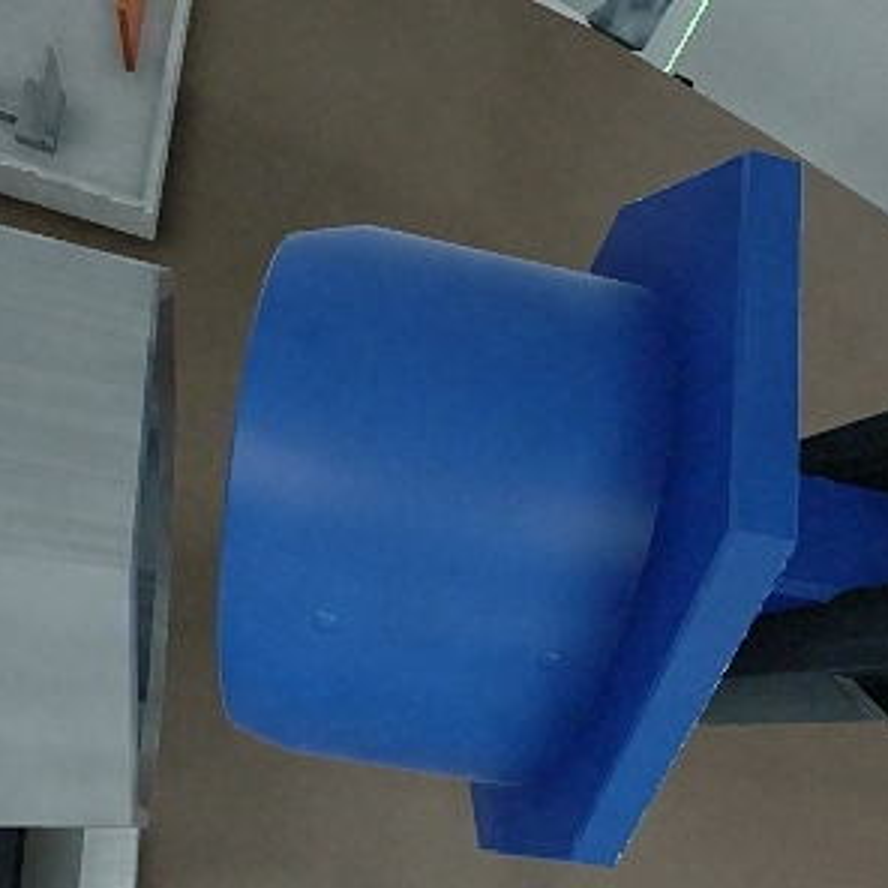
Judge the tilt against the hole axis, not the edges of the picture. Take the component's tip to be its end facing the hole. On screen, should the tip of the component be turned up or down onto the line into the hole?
down
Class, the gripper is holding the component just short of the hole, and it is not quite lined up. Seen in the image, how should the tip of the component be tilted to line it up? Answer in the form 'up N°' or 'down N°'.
down 2°
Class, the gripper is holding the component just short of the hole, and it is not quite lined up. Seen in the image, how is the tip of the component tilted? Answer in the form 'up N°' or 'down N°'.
up 2°
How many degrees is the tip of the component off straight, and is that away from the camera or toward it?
14°, away from the camera
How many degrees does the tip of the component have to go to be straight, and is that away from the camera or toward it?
14°, toward the camera
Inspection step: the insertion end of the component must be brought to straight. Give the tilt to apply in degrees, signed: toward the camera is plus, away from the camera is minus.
14°
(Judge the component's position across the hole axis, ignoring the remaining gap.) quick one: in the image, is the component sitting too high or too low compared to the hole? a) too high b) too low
a
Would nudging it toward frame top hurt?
Yes
